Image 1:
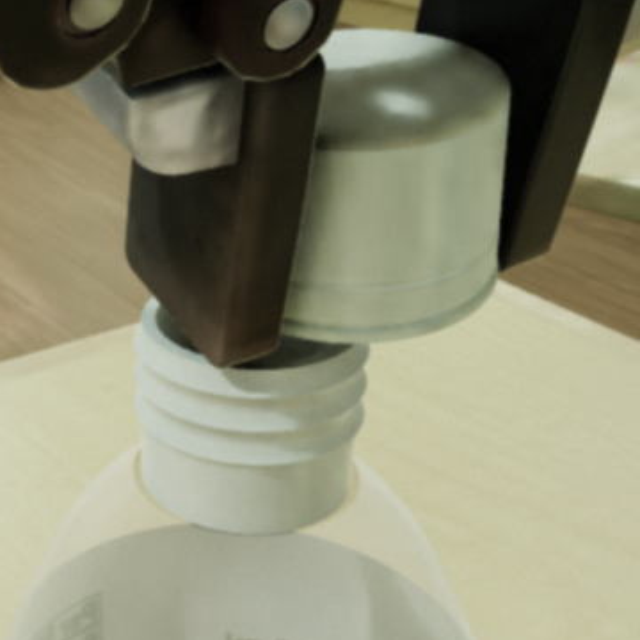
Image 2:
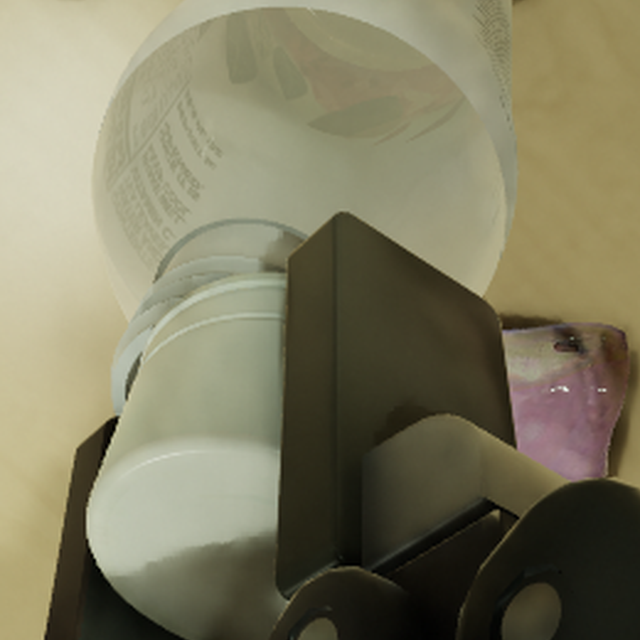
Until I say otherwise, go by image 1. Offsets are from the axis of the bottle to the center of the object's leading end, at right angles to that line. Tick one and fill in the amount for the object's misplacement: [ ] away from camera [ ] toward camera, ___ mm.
Away from camera, 4.4 mm

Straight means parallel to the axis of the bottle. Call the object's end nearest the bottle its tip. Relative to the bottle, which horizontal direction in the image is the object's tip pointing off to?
Right

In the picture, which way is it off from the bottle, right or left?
right

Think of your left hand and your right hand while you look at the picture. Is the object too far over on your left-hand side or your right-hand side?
It's too far over on the right-hand side.

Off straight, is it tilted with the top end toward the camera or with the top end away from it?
Top toward

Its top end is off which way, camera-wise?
Toward the camera.
